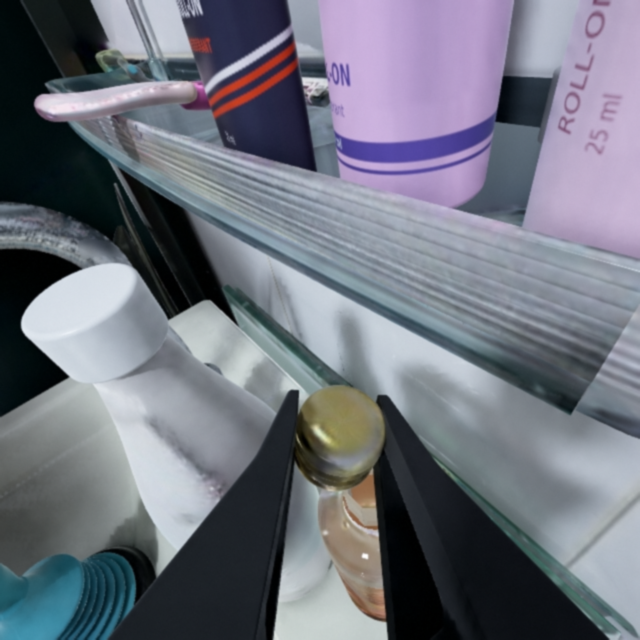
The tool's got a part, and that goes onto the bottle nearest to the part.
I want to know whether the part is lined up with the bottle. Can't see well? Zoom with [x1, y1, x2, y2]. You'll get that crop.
[290, 360, 460, 530]
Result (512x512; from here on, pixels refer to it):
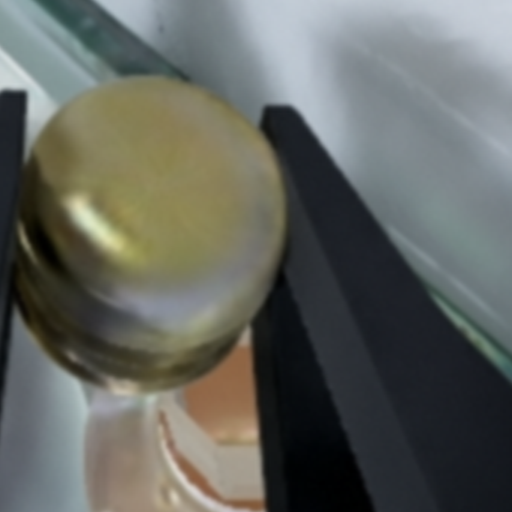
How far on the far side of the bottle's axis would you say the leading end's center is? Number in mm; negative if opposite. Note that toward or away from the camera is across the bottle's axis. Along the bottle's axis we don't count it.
4.4
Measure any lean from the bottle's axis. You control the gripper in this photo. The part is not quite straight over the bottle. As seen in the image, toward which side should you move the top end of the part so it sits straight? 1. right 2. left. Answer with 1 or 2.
2
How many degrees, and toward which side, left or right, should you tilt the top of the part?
14 degrees, left
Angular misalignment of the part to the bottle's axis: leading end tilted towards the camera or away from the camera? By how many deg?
7° away
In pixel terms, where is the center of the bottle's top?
(244, 366)
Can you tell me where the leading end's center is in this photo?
(133, 263)
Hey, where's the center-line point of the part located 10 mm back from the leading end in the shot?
(145, 223)
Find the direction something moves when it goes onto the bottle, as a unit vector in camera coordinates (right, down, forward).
[0.16, 0.71, 0.69]
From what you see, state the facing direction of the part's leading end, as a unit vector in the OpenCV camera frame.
[-0.09, 0.66, 0.74]
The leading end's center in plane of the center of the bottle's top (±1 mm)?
No
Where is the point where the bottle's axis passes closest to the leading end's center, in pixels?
(230, 282)
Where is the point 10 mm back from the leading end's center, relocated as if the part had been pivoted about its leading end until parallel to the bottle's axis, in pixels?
(119, 216)
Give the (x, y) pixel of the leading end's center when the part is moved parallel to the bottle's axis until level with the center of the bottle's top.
(158, 348)
